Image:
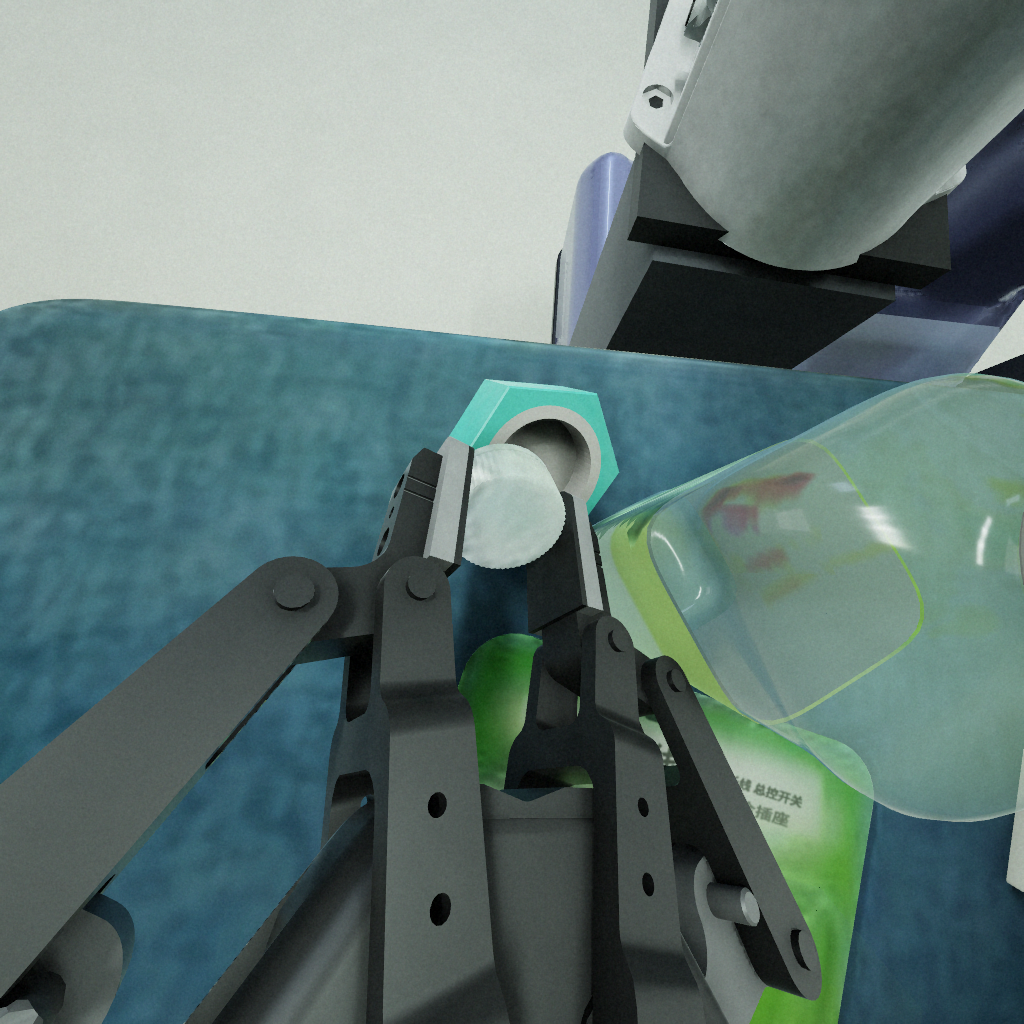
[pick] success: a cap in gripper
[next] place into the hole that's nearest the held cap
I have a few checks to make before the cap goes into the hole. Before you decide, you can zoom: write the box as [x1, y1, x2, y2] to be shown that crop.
[260, 290, 610, 640]
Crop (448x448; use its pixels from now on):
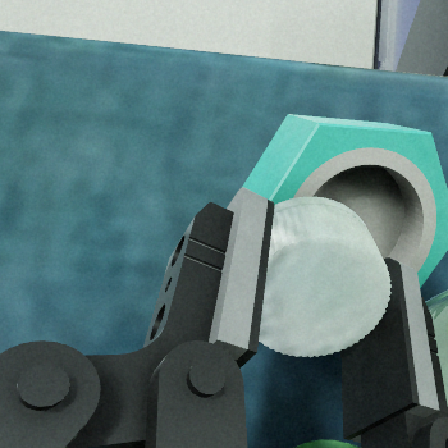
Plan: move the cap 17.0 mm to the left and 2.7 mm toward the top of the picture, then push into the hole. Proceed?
No. That move goes the wrong way. Tilt the cap's tail end 9 degrees to the right and 11 degrees toward the top of the picture, pivoting on its leading end. Move the cap 17.0 mm to the right and 2.7 mm toward the top of the picture. Then guide it straight in.
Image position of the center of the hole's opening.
(363, 233)
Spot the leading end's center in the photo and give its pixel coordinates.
(305, 258)
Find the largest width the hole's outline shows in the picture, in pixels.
138 px
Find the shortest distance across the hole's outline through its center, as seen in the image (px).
117 px
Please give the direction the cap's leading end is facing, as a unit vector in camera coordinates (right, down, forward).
[-0.17, -0.58, 0.80]
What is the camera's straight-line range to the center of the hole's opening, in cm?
12.1 cm
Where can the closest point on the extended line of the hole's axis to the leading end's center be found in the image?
(371, 239)
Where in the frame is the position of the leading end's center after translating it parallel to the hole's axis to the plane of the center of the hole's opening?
(299, 251)
